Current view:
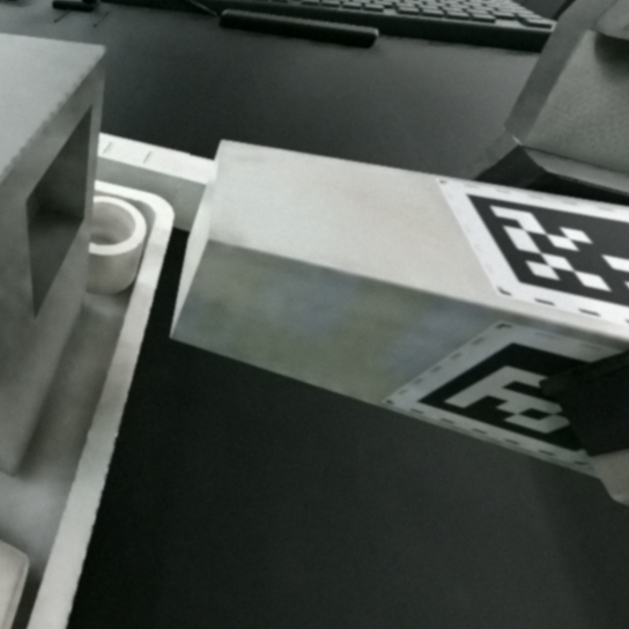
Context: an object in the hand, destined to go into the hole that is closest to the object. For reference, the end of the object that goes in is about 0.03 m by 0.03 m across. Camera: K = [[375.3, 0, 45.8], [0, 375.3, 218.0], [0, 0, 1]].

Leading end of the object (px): (195, 239)
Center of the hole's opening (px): (63, 212)
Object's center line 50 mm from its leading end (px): (510, 316)
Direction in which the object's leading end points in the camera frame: [-0.92, -0.24, 0.30]

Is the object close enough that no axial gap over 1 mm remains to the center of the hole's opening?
No
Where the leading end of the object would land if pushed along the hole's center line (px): (69, 206)
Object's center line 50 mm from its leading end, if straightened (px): (506, 319)

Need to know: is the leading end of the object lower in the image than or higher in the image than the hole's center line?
Higher

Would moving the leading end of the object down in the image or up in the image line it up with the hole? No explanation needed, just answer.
Down

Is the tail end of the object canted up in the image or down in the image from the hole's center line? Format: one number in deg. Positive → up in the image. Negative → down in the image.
1

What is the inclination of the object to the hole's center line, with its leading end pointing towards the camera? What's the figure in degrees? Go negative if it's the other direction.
-1

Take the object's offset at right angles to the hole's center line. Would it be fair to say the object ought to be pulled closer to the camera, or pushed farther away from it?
pulled

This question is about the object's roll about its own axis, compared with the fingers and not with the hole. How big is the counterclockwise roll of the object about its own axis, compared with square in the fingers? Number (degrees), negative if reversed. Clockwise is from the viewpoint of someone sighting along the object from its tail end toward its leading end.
1
